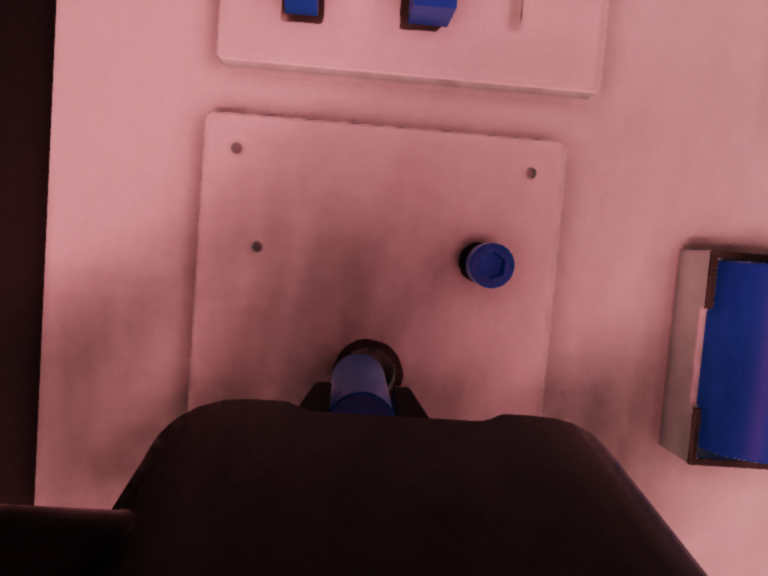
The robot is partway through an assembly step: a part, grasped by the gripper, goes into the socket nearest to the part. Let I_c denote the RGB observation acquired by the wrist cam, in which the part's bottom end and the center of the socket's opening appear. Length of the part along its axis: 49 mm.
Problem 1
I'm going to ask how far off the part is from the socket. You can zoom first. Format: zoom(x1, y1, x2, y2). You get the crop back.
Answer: zoom(270, 310, 420, 460)
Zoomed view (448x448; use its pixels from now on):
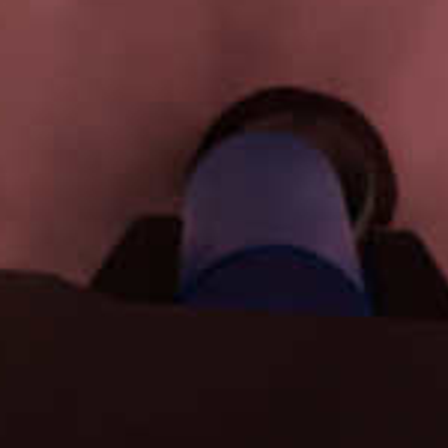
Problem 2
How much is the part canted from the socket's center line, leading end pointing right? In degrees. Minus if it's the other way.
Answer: 0
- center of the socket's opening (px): [293, 193]
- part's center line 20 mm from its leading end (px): [266, 252]
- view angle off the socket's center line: 12 deg
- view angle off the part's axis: 13 deg
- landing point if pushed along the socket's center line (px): [263, 193]
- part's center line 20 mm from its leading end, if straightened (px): [267, 249]
